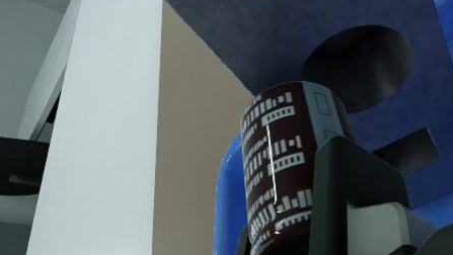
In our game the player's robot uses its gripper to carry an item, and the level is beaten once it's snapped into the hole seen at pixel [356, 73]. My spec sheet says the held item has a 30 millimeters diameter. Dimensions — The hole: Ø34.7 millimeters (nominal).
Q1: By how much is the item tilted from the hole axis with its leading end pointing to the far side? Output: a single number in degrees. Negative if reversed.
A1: +4.7

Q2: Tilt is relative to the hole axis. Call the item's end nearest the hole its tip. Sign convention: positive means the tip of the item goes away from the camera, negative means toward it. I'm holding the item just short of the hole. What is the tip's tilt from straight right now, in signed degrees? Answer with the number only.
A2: 4.7

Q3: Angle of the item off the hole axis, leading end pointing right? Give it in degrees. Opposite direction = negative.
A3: +2.3

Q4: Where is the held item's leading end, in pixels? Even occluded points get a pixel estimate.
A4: (293, 120)

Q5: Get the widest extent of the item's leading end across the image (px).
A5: 105 px

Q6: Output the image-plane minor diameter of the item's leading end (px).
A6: 74 px

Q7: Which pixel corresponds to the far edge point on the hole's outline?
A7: (365, 109)

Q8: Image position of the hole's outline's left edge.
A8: (301, 93)

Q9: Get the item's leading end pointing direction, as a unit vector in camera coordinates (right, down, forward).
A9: [-0.16, -0.70, 0.70]
